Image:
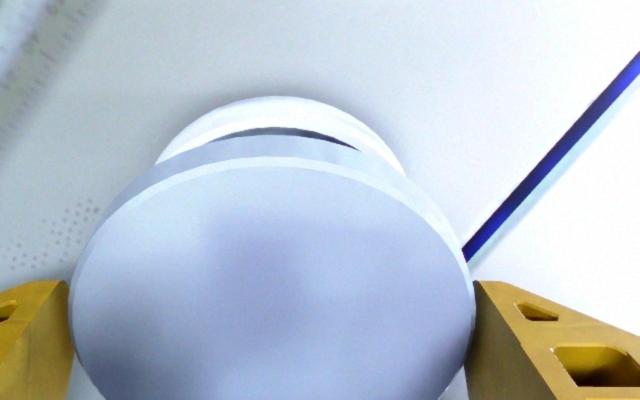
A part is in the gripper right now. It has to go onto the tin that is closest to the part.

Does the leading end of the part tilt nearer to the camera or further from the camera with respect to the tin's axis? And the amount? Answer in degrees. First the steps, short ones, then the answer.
If it were straight, the part would be seen about 30° from end-on
It's seen about 41° from end-on
Its back end leans 41 - 30 = 11° further from the camera, so its leading end points nearer to the camera
So: nearer, 11°

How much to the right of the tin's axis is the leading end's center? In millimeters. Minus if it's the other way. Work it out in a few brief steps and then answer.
Leading end at (275, 307), tin at (277, 268)
Gap along the axis ≈ 21.3 mm
Pushed straight on, it lands at (277, 255)
Its miss has a component of 0.8 px to the left
Scale that way ≈ 4.82 px/mm
Offset = 0.8 / 4.82 = 0.2 mm
So: -0.2

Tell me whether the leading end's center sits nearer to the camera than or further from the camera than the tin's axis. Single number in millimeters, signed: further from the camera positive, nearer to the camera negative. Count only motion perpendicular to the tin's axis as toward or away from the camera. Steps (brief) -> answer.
Leading end at (275, 307), tin at (277, 268)
Gap along the axis ≈ 21.3 mm
Pushed straight on, it lands at (277, 255)
Its miss has a component of 13.7 px nearer to the camera
Scale that way ≈ 4.32 px/mm
Offset = 13.7 / 4.32 = 3.2 mm
So: -3.2
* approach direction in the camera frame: [-0.04, -0.36, 0.93]
